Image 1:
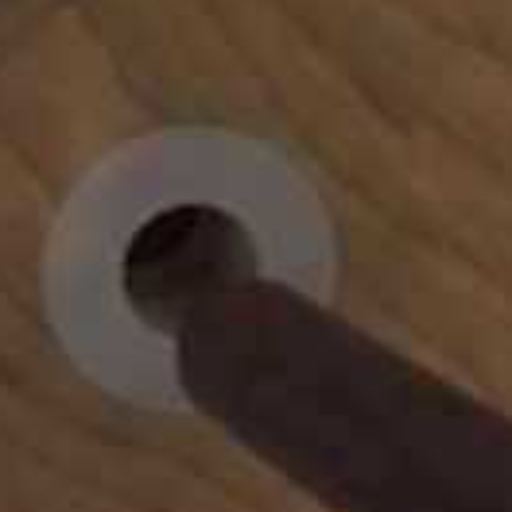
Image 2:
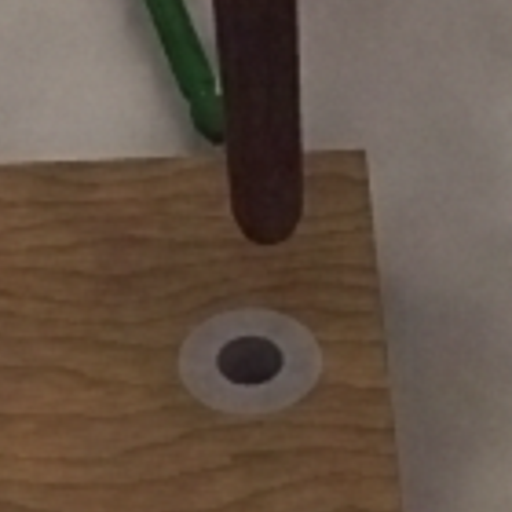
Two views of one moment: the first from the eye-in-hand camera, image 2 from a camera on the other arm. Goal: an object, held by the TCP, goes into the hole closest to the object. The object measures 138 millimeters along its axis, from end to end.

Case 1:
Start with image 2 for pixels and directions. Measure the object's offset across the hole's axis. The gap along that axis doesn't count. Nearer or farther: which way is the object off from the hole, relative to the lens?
Farther
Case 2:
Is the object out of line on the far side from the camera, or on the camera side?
On the far side from the camera, 0.8 mm.
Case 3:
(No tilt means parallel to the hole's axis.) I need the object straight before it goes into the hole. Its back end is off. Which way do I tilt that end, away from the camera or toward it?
Away from the camera.
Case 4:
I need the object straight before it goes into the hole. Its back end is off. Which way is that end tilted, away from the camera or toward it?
Toward the camera.
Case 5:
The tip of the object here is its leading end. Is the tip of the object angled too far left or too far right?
Too far right
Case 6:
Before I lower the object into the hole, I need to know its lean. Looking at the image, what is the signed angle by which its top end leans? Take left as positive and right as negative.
2°
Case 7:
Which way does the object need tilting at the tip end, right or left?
Left
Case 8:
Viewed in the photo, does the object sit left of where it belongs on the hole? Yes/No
No
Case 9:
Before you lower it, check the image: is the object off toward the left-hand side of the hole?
No
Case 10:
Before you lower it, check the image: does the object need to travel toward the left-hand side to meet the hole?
Yes
